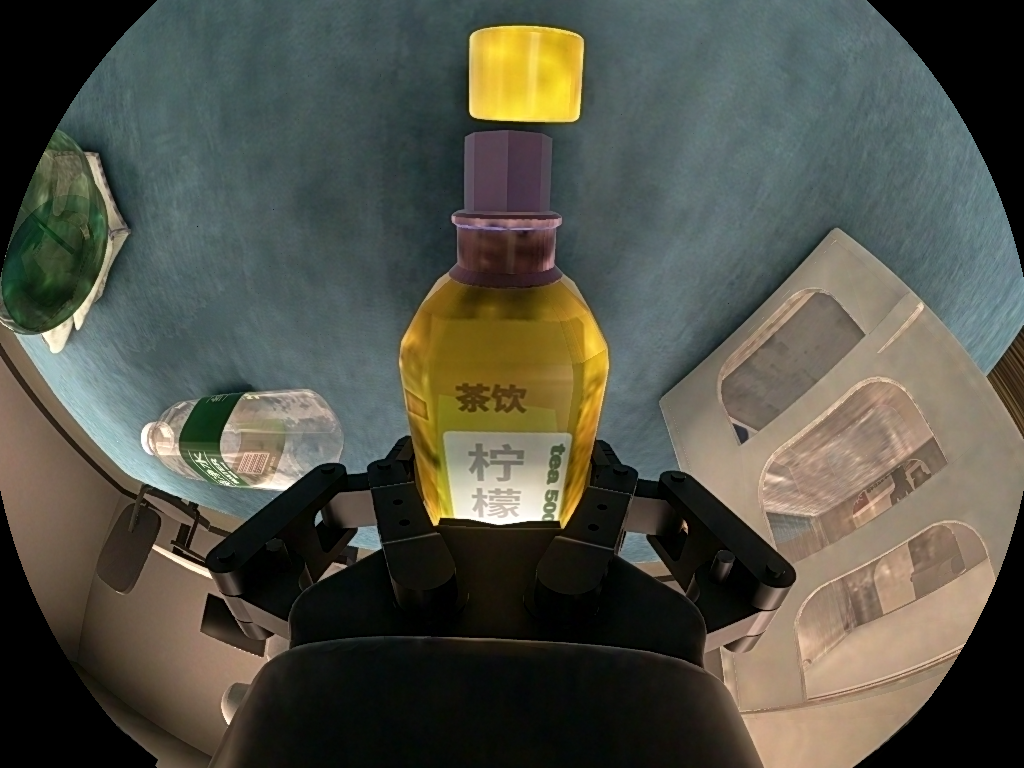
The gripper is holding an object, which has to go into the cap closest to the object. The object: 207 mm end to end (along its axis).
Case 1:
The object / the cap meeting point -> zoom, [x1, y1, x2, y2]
[340, 50, 700, 410]
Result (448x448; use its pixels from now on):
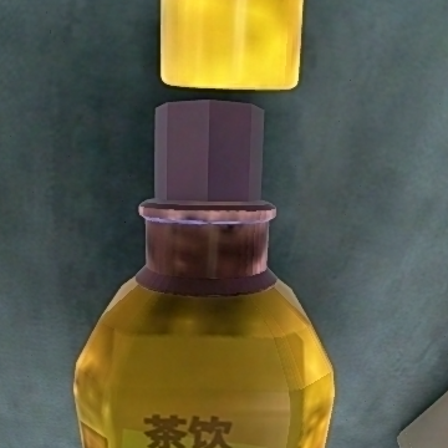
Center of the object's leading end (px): (209, 106)
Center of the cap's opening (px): (229, 83)
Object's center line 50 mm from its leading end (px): (205, 310)
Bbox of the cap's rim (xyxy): [170, 79, 288, 89]
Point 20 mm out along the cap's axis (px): (226, 164)
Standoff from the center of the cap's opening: 5.8 mm
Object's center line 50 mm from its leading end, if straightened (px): (207, 289)
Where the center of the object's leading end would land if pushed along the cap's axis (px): (210, 82)
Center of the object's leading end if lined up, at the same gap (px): (228, 107)

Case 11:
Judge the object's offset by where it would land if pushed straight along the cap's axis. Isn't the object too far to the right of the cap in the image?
No

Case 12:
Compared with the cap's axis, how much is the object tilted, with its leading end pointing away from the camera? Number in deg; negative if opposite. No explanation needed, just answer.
15

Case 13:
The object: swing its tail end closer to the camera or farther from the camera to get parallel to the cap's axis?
Farther

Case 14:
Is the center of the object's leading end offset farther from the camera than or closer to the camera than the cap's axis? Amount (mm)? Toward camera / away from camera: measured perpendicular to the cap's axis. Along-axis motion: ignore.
Unclear from this view: probably between 5.0 mm closer and 10.0 mm farther. I'd look again from closer, or from another side.
